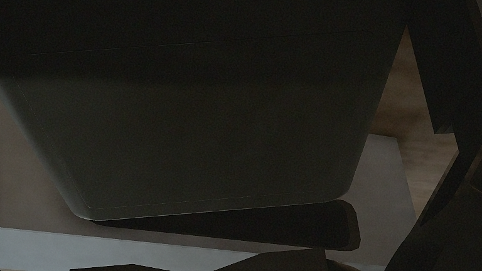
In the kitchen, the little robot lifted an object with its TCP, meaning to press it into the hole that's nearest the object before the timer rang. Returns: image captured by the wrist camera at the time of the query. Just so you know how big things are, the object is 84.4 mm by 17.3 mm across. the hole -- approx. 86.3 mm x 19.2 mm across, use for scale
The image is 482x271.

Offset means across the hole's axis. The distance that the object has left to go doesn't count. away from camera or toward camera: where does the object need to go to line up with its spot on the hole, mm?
away from camera, 4.1 mm
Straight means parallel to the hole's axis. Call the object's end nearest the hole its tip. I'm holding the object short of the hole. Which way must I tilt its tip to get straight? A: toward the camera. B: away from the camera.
A
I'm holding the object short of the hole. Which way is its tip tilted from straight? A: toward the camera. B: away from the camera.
B
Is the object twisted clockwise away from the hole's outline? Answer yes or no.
No
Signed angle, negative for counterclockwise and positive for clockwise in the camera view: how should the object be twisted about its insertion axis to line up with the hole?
5°
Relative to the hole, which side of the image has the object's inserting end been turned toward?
Right
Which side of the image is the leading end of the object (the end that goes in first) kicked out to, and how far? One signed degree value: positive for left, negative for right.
-11°
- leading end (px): [212, 192]
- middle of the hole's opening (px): [229, 211]
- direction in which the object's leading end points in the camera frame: [0.01, 0.55, 0.83]
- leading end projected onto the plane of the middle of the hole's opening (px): [204, 213]
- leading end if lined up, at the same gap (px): [238, 191]
